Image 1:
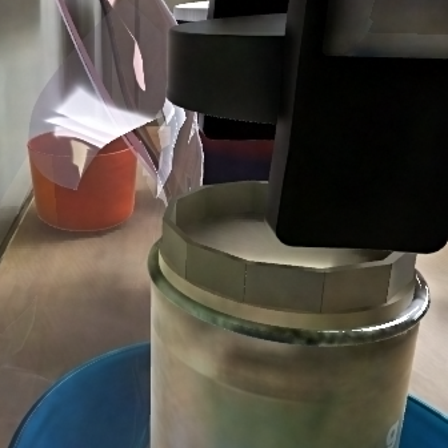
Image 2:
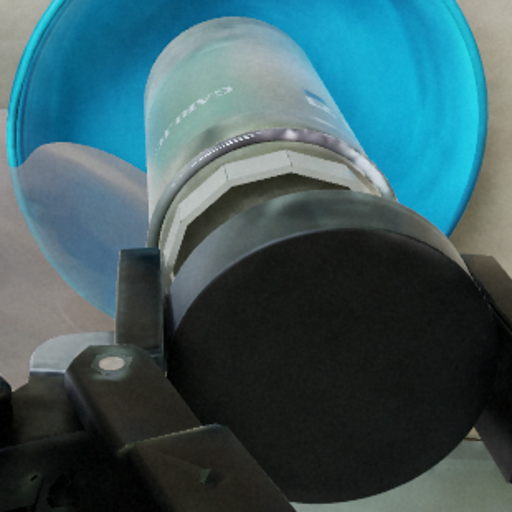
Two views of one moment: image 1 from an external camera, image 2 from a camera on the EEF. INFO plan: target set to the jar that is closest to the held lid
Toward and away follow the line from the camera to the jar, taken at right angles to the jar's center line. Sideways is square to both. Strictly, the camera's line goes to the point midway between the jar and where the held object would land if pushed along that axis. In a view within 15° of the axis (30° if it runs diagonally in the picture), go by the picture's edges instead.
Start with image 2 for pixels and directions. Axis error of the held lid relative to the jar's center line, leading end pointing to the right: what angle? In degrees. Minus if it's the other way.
0

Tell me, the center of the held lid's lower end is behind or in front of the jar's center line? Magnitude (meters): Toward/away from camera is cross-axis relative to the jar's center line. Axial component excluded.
0.0025 m in front

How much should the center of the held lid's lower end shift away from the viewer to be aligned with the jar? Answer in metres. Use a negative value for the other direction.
0.0025
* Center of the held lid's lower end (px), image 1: [312, 93]
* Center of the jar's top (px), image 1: [279, 217]
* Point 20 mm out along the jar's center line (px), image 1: [288, 115]
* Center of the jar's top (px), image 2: [282, 276]
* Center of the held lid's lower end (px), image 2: [316, 331]
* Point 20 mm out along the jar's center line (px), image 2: [300, 334]
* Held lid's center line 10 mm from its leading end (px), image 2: [328, 367]
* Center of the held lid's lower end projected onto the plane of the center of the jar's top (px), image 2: [293, 260]
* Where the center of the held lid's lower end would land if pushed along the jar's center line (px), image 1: [300, 220]
